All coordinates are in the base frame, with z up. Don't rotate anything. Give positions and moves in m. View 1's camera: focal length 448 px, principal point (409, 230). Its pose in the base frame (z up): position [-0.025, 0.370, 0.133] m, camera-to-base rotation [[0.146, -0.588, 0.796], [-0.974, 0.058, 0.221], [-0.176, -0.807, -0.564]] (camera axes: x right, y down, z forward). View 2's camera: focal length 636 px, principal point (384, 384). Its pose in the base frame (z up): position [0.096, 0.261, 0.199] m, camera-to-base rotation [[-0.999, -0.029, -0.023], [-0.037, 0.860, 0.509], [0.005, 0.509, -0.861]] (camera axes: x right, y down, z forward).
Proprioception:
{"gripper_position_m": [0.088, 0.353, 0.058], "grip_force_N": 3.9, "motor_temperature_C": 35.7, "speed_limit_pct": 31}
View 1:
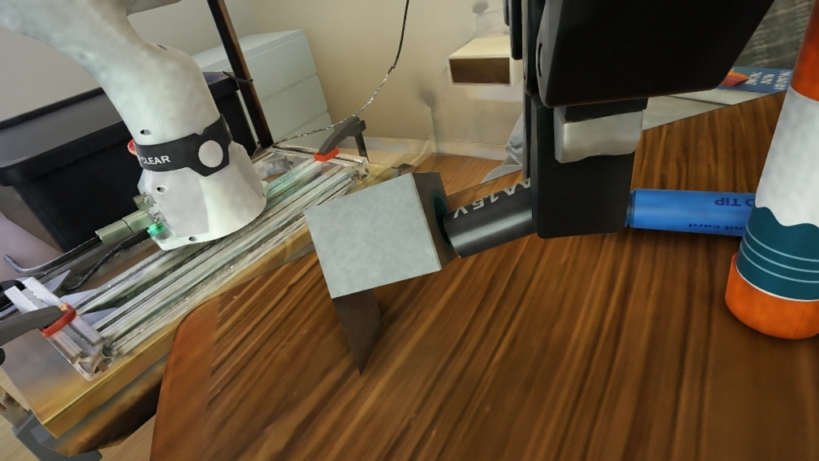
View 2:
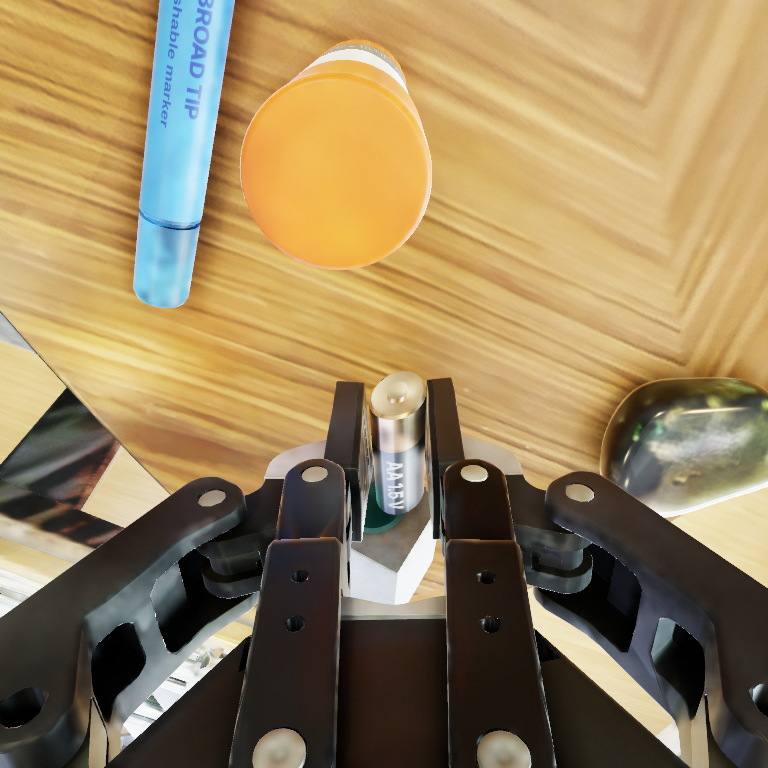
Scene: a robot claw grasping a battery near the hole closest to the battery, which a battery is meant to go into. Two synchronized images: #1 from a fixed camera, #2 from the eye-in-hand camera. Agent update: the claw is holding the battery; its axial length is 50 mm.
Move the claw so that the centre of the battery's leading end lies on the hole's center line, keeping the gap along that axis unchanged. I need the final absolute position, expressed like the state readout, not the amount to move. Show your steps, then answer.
Now at [0.088, 0.353, 0.058]
Move by [0.007, 0.001, 0.002]
x: 0.088 + 0.007 = 0.095
y: 0.353 + 0.001 = 0.354
z: 0.058 + 0.002 = 0.060
Answer: [0.095, 0.354, 0.060]
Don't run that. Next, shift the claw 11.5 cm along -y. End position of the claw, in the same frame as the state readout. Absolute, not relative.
[0.088, 0.238, 0.058]
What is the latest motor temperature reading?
35.7 C
